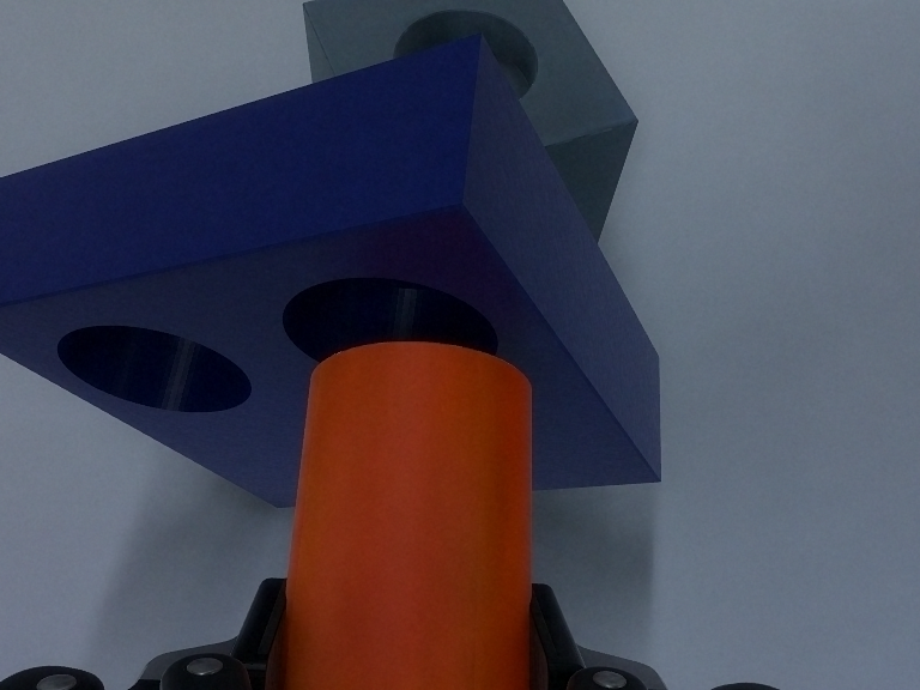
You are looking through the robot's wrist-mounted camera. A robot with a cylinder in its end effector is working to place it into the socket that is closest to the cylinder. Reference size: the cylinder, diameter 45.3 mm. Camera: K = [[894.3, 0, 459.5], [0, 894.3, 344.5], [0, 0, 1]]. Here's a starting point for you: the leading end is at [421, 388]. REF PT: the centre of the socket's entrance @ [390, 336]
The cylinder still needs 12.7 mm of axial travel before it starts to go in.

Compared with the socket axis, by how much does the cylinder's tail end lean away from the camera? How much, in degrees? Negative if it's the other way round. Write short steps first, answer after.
Leading end at [421, 388]
50 mm back along its center line: [406, 641]
If it were straight, that would be at [390, 638]
The difference has a component of 2.3 px farther from the camera
At about 1.02 px/mm, that's 2.3 / 1.02 = 2.3 mm
Its tail end leans asin(2.3 / 50) = 3° that way, so its leading end points closer to the camera
Answer: 3
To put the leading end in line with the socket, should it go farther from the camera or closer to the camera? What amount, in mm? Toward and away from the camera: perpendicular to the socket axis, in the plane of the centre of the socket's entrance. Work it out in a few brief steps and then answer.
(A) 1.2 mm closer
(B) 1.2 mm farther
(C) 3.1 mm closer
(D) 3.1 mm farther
Leading end at [421, 388], socket at [390, 336]
Gap along the axis ≈ 12.7 mm
Pushed straight in, it lands at [428, 334]
Its miss has a component of 7.0 px closer to the camera
Scale that way ≈ 2.24 px/mm
Offset = 7.0 / 2.24 = 3.1 mm
Answer: D
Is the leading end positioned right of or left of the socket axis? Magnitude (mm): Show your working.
Leading end at [421, 388], socket at [390, 336]
Gap along the axis ≈ 12.7 mm
Pushed straight in, it lands at [428, 334]
Its miss has a component of 37.3 px right
Scale that way ≈ 4.68 px/mm
Offset = 37.3 / 4.68 = 8.0 mm
Answer: 8.0 mm right
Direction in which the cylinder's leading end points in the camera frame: [0.04, -0.90, 0.43]
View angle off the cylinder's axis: 67°
